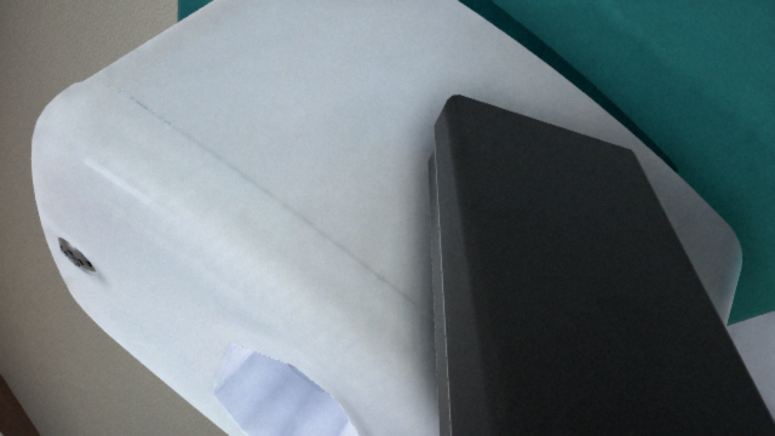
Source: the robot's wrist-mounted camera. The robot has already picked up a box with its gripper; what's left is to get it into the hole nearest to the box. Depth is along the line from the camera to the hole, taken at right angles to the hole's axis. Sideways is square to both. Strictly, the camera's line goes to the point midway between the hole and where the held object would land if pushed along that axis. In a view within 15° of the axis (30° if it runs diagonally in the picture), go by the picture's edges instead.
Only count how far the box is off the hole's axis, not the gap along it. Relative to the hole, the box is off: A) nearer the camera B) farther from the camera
A

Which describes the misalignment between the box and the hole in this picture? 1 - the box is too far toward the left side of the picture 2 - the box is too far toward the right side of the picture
2

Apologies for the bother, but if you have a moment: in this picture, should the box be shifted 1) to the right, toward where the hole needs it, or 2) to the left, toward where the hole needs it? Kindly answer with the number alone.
2

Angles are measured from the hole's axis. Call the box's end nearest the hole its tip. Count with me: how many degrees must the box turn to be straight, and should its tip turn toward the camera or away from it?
4 degrees, toward the camera.

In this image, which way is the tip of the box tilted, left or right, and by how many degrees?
Left, 2 degrees
